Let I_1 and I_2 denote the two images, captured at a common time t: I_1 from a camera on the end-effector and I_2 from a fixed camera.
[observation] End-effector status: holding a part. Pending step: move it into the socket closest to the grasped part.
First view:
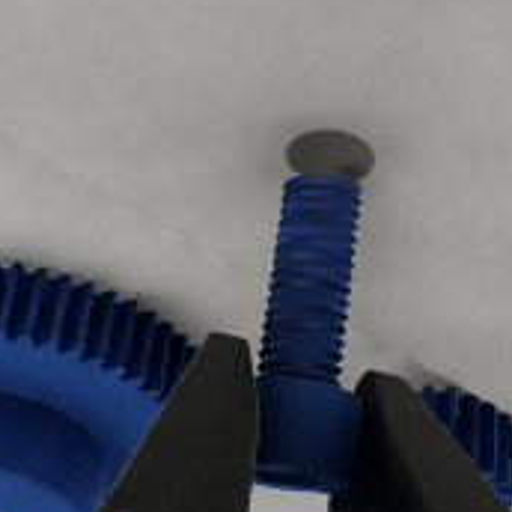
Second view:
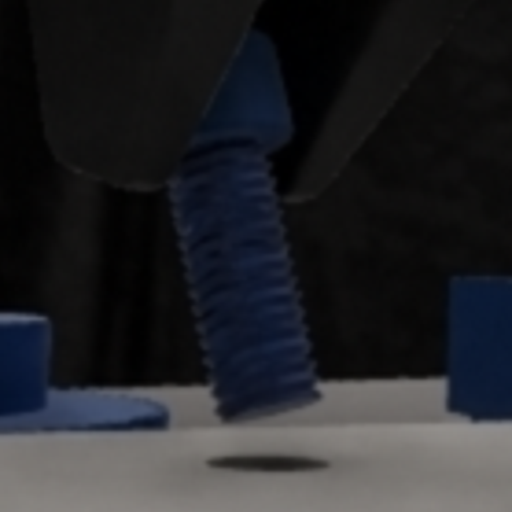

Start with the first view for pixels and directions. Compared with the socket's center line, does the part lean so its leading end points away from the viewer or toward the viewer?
Toward

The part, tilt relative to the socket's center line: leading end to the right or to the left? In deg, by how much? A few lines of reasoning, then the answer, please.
Leading end at (323, 188)
20 mm back along its center line: (296, 389)
If it were straight, that would be at (306, 365)
The difference has a component of 8.2 px to the left
At about 10.65 px/mm, that's 8.2 / 10.65 = 0.8 mm
Its tail end leans asin(0.8 / 20) = 2° that way, so its leading end points to the right
So: 2 deg right
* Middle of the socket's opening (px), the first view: (330, 158)
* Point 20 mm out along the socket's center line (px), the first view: (314, 330)
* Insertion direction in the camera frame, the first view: [0.06, -0.67, 0.74]
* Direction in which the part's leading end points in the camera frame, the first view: [0.11, -0.86, 0.50]
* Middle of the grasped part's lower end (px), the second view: (270, 411)
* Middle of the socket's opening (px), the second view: (268, 462)
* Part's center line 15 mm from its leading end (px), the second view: (228, 217)
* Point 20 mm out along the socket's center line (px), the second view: (276, 188)
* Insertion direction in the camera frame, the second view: [-0.02, 0.99, -0.12]
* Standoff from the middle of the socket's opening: 3.6 mm
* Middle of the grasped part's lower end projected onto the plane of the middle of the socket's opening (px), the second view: (269, 461)
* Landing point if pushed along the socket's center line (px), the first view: (326, 159)

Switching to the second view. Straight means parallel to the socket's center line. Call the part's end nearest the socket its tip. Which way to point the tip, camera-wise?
Away from the camera.

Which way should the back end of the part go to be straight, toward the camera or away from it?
Toward the camera, by 11°.
